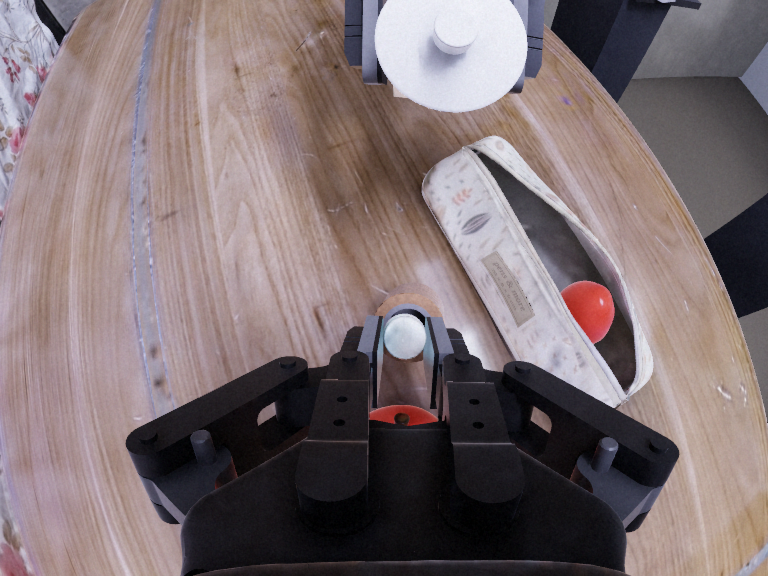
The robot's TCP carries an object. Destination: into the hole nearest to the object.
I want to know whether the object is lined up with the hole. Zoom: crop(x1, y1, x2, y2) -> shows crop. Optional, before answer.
crop(340, 290, 440, 390)
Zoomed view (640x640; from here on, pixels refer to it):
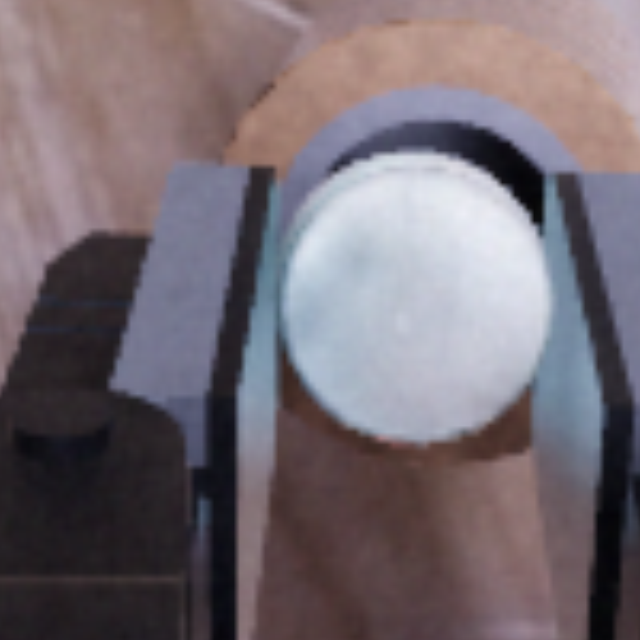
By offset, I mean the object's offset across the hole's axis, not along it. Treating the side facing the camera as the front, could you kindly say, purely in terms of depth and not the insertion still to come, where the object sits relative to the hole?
In front of it
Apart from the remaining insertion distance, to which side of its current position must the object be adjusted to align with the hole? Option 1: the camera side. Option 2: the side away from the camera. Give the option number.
2
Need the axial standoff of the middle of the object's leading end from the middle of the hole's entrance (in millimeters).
15.3 mm
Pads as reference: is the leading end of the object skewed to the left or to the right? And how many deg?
right, 0.1 degrees
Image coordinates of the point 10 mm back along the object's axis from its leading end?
(413, 298)
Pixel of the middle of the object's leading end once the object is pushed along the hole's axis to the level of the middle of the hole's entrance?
(430, 228)
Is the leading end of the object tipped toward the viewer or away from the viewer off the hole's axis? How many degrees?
away, 14.8 degrees
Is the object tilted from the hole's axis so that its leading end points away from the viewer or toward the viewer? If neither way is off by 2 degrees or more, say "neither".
away
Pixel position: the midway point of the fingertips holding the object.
(409, 349)
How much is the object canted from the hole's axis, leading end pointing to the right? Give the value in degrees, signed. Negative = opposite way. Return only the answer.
-2.1
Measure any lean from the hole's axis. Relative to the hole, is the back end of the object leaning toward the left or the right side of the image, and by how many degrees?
Toward the right side, 2.1 degrees
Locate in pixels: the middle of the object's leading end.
(411, 289)
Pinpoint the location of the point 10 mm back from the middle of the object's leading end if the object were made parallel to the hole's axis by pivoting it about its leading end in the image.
(396, 334)
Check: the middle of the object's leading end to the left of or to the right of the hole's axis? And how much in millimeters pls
left, 0.8 mm
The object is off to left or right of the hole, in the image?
Left
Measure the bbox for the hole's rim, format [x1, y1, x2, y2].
[302, 119, 570, 377]
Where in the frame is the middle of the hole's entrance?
(436, 250)
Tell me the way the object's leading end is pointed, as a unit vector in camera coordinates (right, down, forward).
[0.04, 0.07, 1.00]
